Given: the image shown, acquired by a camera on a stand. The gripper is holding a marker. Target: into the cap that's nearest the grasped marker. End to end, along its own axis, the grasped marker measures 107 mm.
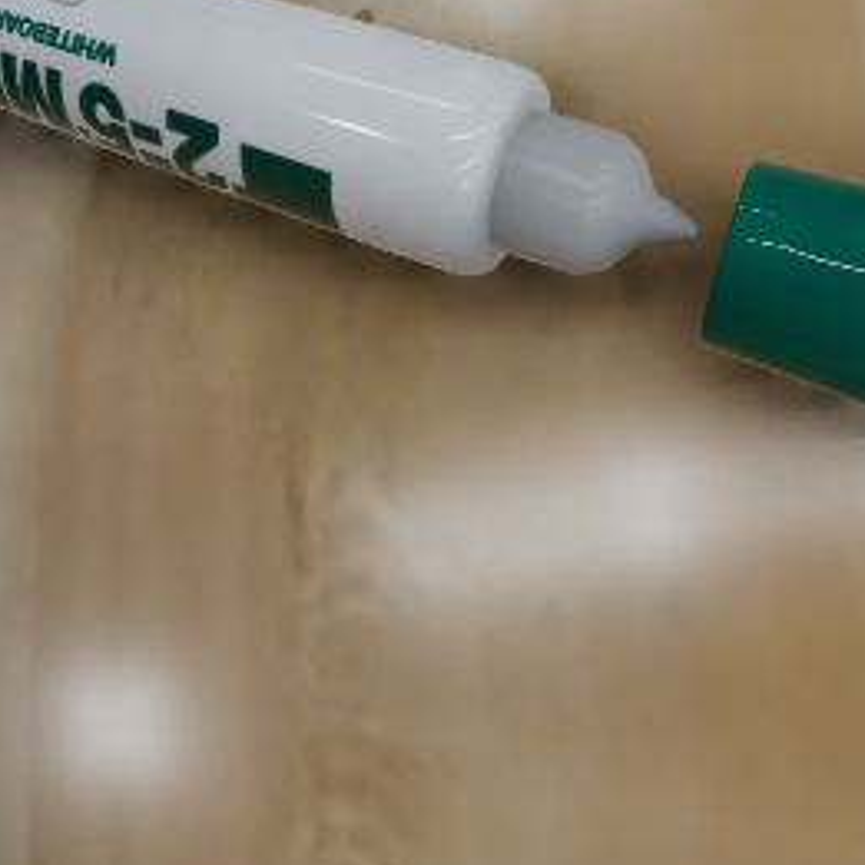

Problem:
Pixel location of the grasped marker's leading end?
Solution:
(696, 233)

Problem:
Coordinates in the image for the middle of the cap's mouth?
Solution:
(727, 251)

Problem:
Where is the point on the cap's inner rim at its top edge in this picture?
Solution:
(752, 166)

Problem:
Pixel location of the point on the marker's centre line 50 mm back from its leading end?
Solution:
(172, 71)

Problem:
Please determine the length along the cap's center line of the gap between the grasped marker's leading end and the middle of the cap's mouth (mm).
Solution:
2.7 mm

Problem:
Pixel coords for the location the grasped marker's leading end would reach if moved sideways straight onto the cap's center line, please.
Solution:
(695, 241)

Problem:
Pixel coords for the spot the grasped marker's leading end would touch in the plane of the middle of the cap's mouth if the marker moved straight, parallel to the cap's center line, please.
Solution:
(729, 242)

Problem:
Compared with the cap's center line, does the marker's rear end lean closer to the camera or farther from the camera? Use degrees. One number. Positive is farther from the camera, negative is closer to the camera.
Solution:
0

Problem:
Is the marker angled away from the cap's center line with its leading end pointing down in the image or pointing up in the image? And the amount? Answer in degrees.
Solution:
0°

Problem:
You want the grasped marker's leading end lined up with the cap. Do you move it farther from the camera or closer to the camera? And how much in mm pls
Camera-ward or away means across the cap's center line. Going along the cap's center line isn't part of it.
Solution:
Hard to tell from this view: somewhere between 10.0 mm closer and 9.0 mm farther. I'd look again from closer, or from another side.

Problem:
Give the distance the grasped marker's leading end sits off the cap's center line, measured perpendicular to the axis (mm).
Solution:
1.1 mm
